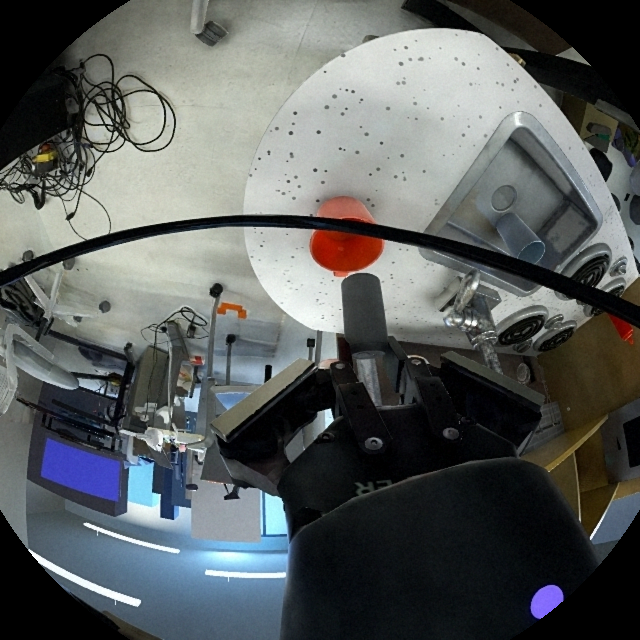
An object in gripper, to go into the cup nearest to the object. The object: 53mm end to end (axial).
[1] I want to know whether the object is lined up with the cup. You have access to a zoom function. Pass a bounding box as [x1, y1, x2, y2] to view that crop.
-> [250, 210, 490, 450]
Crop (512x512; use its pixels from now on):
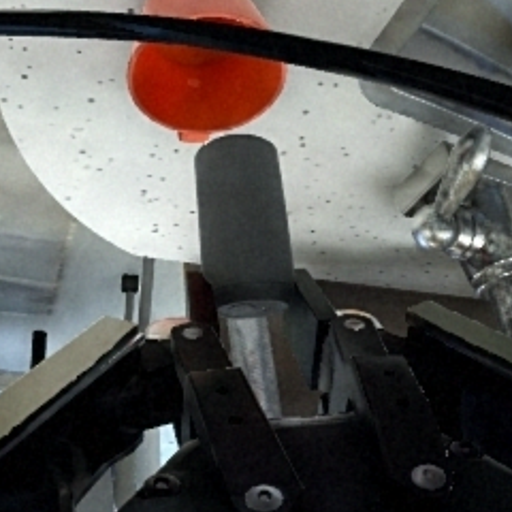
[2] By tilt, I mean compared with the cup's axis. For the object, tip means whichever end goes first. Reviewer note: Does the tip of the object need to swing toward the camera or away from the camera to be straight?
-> The tip needs to swing 10° away from the camera.
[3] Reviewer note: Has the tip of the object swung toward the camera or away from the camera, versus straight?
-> The tip has swung 10° toward the camera.
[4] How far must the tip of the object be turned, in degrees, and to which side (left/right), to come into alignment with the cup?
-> 3 degrees, left
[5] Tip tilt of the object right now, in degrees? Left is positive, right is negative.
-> -3°
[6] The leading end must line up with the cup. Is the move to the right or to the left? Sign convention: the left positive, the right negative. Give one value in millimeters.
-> 5
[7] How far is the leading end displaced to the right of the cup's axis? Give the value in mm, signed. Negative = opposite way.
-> 5
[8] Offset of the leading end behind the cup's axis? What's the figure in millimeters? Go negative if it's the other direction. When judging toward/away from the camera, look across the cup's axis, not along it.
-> 9
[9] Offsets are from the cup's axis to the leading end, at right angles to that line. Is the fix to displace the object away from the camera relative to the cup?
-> No
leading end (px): (235, 152)
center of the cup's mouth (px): (208, 79)
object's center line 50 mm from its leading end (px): (250, 299)
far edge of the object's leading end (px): (238, 172)
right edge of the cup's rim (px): (282, 67)
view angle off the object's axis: 59 deg
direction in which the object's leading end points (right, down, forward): [-0.03, -0.92, 0.38]
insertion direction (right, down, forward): [-0.03, -0.84, 0.55]
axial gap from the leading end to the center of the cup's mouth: 29 mm
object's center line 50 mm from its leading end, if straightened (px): (257, 287)
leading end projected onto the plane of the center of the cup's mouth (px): (224, 94)
